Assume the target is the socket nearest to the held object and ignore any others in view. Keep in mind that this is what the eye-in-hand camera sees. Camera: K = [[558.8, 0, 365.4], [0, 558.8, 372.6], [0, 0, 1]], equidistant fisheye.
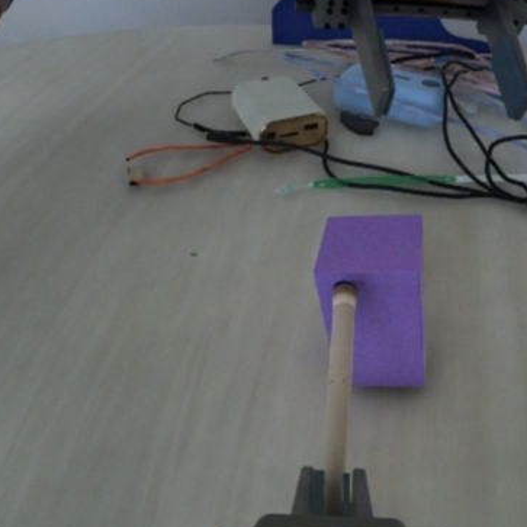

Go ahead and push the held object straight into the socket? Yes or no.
No. Swing the held object's back end 5° left and 2° toward the camera, pivoting on its leading end. Move the held object 7 mm away from the camera. Then slide it straight in.

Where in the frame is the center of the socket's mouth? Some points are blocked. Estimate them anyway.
(345, 288)

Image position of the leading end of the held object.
(345, 287)

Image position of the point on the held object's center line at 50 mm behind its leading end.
(339, 384)

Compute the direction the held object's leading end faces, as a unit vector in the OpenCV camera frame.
[0.02, -0.80, 0.60]

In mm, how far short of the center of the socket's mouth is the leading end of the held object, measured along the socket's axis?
6 mm

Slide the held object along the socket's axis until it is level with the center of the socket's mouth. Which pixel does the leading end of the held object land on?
(347, 277)

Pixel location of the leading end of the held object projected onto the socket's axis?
(343, 298)

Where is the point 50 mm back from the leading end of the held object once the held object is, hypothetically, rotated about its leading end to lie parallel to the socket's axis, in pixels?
(328, 379)
